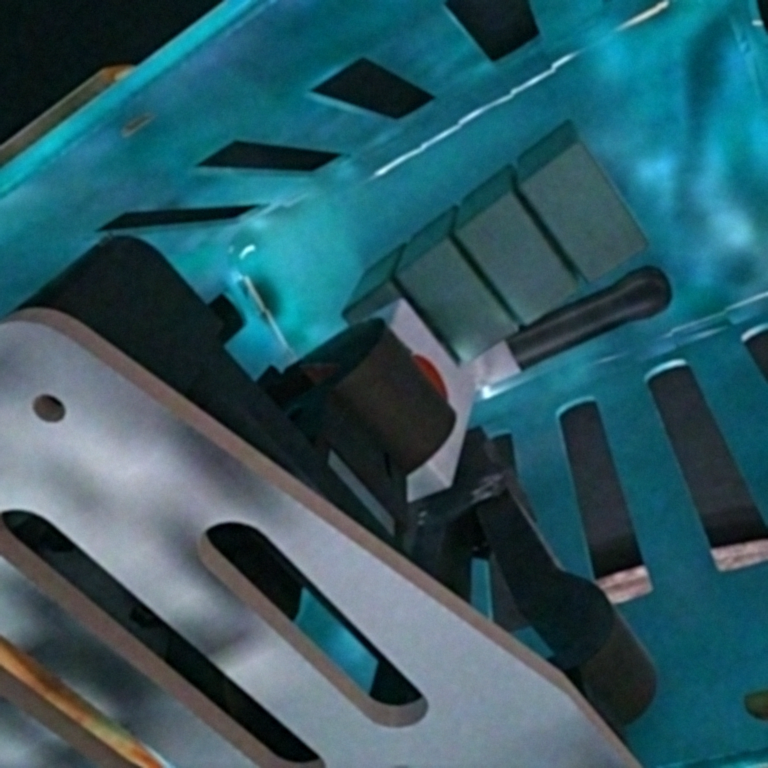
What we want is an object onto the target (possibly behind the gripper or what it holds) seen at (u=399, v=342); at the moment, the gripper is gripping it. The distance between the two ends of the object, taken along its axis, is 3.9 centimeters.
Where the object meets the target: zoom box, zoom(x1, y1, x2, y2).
zoom(280, 120, 590, 430)
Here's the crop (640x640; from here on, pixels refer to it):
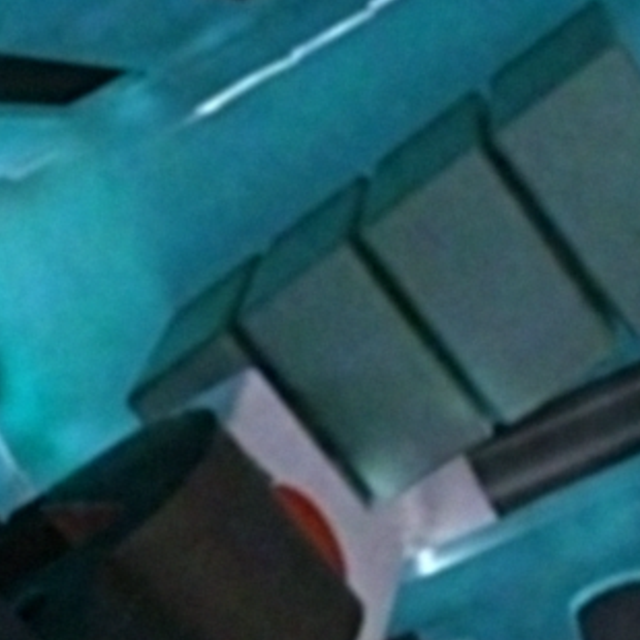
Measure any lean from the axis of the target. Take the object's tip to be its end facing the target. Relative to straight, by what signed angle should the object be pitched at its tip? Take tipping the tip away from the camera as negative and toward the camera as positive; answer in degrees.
-10°
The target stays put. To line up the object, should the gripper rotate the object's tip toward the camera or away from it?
Rotate the tip 10° away from the camera.
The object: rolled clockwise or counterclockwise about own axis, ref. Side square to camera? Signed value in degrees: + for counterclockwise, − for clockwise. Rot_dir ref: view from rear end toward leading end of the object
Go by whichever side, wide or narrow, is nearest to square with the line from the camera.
-35
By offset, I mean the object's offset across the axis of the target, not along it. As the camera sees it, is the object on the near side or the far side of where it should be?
the near side
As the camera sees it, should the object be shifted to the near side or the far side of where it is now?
the far side
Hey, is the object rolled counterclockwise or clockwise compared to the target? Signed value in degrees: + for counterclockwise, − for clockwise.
-3
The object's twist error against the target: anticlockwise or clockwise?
The twist error is clockwise.
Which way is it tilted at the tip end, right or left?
right
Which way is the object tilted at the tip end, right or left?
Right
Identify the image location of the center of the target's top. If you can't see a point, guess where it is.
[247, 458]
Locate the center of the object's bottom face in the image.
[273, 493]
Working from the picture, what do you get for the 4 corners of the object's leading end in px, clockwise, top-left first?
[138, 428], [254, 362], [407, 558], [291, 610]
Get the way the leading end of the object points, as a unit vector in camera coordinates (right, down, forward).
[0.25, -0.59, 0.77]
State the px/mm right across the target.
6.8
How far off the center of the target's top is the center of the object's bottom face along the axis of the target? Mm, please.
16.6 mm
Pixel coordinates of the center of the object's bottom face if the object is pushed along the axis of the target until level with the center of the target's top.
[287, 444]
